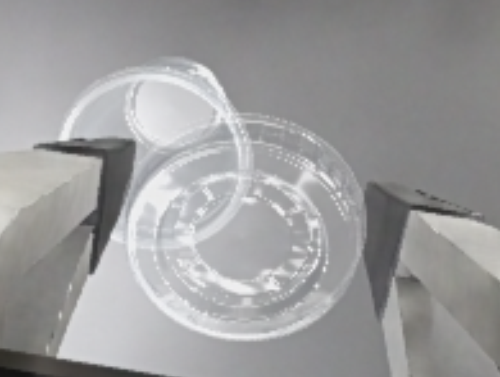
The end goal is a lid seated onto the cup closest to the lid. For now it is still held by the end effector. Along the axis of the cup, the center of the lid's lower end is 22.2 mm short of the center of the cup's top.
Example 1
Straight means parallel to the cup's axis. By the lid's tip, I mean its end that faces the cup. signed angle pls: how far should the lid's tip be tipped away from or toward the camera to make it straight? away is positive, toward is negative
+4°
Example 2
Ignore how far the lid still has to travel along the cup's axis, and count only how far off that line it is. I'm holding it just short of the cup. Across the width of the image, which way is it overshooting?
To the right.
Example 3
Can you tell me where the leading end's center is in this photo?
[242, 225]
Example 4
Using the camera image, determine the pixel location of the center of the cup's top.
[152, 163]
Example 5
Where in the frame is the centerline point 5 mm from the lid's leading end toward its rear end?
[241, 240]
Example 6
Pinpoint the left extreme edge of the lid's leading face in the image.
[122, 198]
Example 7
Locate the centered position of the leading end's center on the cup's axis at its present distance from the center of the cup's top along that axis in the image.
[135, 211]
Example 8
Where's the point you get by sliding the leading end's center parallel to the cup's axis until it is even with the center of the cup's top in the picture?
[248, 175]
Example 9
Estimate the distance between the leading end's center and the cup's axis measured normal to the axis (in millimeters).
20.9
